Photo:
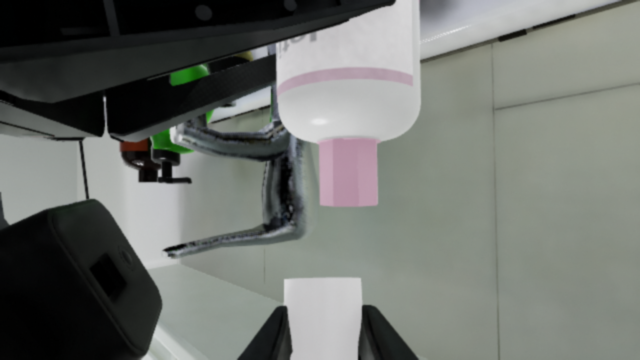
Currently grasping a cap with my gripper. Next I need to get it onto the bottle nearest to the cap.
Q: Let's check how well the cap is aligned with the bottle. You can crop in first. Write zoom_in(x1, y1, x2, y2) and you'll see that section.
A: zoom_in(200, 120, 440, 360)
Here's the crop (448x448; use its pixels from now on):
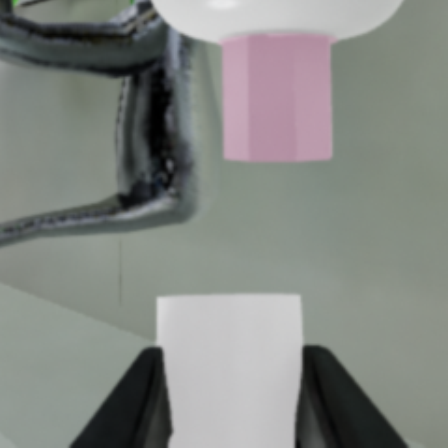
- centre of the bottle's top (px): x=279, y=157
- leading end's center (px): x=228, y=296
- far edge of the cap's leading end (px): x=231, y=298
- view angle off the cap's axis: 88°
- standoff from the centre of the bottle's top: 22.9 mm
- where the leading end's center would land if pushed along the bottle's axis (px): x=226, y=158
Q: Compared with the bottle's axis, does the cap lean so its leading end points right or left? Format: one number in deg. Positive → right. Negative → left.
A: -1
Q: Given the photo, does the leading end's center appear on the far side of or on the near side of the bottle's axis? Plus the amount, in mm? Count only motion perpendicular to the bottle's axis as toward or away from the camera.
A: Unclear from this view: somewhere between 14.0 mm to the near side and 3.0 mm to the far side. A closer look or another angle would help.
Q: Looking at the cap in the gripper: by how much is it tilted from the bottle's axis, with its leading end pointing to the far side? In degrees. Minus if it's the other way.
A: 18
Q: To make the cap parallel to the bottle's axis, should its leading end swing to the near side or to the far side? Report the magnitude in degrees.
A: 18° to the near side
